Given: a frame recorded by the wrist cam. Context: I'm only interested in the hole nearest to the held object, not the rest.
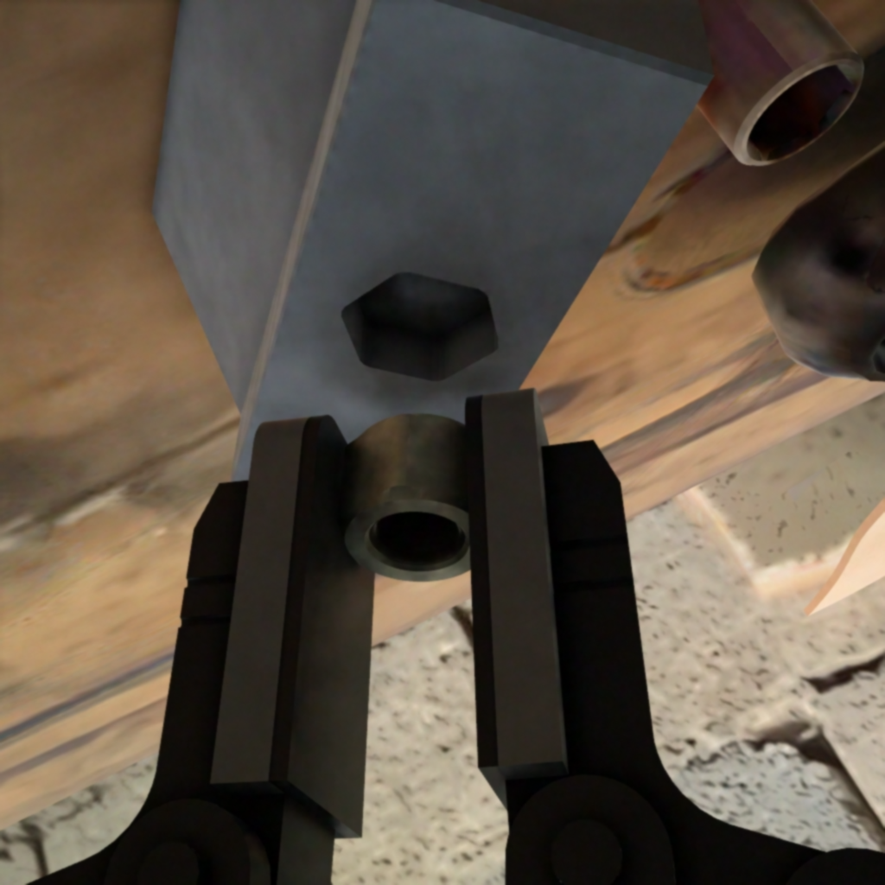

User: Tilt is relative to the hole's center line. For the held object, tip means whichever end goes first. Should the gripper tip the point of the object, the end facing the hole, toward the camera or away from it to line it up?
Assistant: Toward the camera
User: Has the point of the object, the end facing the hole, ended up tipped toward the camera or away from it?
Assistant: Away from it
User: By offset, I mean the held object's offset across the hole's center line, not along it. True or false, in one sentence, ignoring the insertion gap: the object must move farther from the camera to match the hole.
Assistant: False, it must not move farther from the camera.
